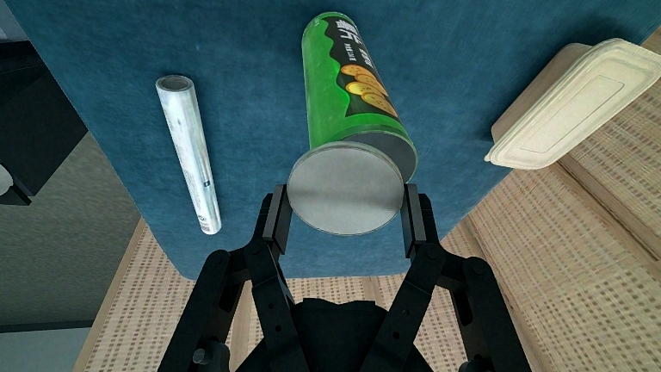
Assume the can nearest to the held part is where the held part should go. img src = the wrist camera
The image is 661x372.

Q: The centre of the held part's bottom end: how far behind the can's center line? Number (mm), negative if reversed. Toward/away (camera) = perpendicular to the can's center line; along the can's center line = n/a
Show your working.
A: Leading end at x=344, y=190, can at x=364, y=173
Gap along the axis ≈ 9.3 mm
Pushed straight on, it lands at x=342, y=179
Its miss has a component of 0.6 px away from the viewer
Scale that way ≈ 1.03 px/mm
Offset = 0.6 / 1.03 = 0.6 mm
Answer: 0.6
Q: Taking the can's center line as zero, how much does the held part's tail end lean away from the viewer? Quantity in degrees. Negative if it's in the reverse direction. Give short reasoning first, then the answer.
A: If it were straight, the held part would be seen about 52° from end-on
It's seen about 40° from end-on
Its tail end leans 52 - 40 = 12° toward the viewer, so its leading end points away from the viewer
Answer: -12
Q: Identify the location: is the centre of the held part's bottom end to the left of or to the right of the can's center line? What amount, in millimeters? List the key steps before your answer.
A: Leading end at x=344, y=190, can at x=364, y=173
Gap along the axis ≈ 9.3 mm
Pushed straight on, it lands at x=342, y=179
Its miss has a component of 22.7 px to the left
Scale that way ≈ 1.58 px/mm
Offset = 22.7 / 1.58 = 14.4 mm
Answer: Left, 14.4 mm
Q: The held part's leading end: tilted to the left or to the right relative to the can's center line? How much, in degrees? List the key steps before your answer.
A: Leading end at x=344, y=190
10 mm back along its center line: x=344, y=201
If it were straight, that would be at x=347, y=203
The difference has a component of 2.5 px to the left
At about 1.7 px/mm, that's 2.5 / 1.7 = 1.5 mm
Its tail end leans asin(1.5 / 10) = 9° that way, so its leading end points to the right
Answer: Right, 9 degrees
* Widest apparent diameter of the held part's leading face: 114 px
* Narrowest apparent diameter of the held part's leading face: 87 px
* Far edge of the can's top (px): x=369, y=203
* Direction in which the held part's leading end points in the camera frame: [0.08, -0.63, 0.77]
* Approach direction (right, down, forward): [-0.11, -0.76, 0.64]
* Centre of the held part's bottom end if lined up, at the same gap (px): x=367, y=184
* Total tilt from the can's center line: 15 degrees
